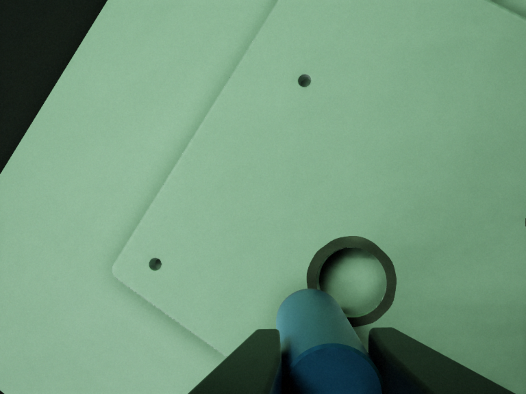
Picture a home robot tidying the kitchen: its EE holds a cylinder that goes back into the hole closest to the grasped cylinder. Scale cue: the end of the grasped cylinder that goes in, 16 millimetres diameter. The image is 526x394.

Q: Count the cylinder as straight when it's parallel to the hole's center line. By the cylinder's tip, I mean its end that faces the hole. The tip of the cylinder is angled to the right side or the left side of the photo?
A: It is angled to the left side.

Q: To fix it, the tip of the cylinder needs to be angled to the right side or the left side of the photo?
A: It needs to be angled to the right side.

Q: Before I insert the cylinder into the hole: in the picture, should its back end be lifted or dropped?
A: Lifted

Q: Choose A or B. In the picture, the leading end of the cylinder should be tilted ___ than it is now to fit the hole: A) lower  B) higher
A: A

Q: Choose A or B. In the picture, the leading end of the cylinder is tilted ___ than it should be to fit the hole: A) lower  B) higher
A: B

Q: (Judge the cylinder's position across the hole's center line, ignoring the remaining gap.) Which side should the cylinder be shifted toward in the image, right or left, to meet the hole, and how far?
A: Right, 9.5 mm

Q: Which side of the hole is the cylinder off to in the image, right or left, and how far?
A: Left, 9.5 mm

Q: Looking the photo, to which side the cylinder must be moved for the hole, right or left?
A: Right

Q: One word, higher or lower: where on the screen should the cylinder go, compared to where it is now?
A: higher

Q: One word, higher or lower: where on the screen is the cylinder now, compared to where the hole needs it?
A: lower

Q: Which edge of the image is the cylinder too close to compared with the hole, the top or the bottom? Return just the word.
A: bottom
